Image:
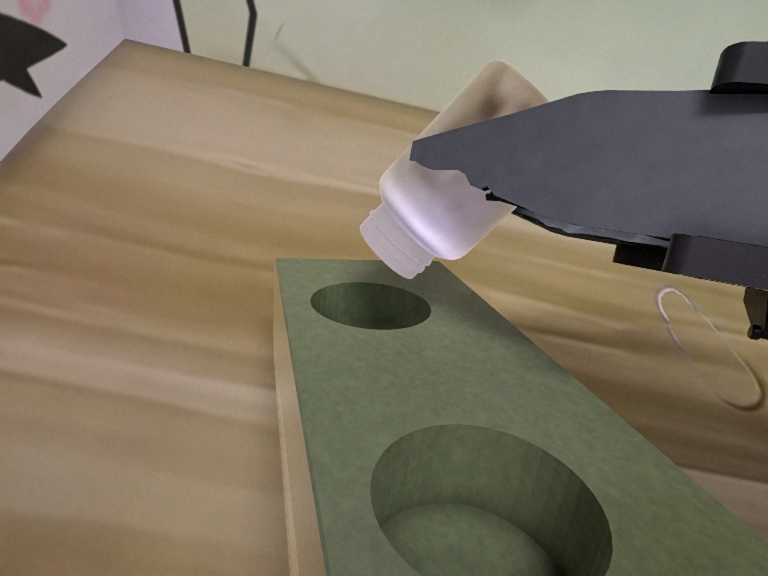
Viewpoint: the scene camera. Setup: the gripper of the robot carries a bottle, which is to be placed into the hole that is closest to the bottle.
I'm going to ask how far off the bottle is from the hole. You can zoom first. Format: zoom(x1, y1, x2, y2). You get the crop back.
zoom(240, 0, 610, 370)
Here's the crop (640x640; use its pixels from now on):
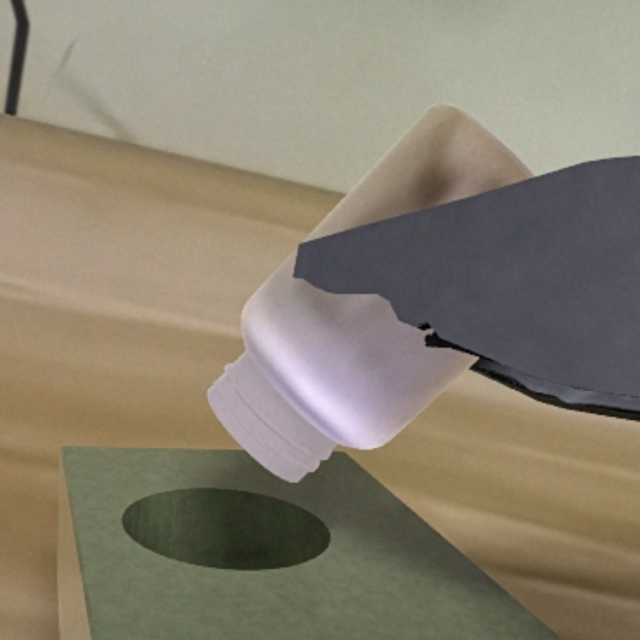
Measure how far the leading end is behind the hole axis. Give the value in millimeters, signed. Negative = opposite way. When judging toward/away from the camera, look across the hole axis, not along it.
0
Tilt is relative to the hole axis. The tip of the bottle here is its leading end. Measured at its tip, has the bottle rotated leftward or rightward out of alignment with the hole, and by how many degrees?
Leftward, 38°
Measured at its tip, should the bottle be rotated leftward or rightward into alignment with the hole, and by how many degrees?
Rightward, 38°
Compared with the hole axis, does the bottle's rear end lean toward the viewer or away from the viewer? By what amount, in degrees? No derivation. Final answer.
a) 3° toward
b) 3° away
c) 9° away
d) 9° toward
a
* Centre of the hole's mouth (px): [227, 524]
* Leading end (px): [254, 435]
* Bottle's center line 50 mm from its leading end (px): [480, 210]
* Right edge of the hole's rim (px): [330, 535]
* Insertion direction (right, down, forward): [-0.10, 0.93, 0.35]
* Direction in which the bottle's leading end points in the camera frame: [-0.69, 0.66, 0.30]
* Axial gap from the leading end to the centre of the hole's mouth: 17 mm
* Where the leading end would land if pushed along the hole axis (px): [244, 525]
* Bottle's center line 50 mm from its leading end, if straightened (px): [288, 114]
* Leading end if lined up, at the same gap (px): [236, 433]
